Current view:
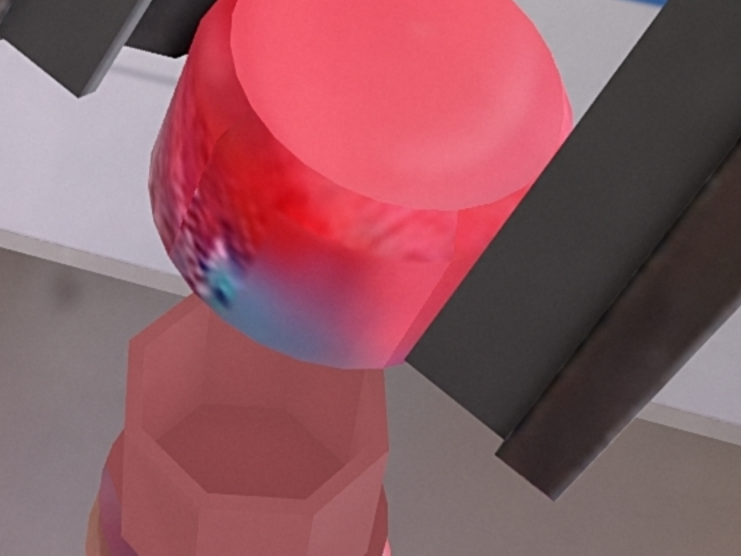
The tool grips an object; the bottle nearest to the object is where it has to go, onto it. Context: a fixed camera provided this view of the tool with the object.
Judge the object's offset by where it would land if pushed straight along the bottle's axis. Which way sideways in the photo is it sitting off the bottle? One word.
right
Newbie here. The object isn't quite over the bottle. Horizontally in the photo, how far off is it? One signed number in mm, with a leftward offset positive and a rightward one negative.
-3.5 mm
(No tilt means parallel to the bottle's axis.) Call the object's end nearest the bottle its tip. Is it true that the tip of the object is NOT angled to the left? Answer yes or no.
no
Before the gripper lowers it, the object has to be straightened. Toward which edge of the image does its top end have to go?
Left
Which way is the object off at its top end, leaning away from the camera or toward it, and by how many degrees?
Toward the camera, 3°
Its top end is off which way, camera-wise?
Toward the camera.
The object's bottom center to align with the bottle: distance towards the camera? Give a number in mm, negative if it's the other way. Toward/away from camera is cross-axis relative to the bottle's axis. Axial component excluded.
6.2
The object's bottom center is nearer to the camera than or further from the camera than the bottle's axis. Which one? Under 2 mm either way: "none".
further
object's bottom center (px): (322, 207)
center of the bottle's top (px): (255, 393)
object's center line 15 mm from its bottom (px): (379, 98)
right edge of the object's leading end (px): (497, 255)
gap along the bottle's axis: 18.5 mm
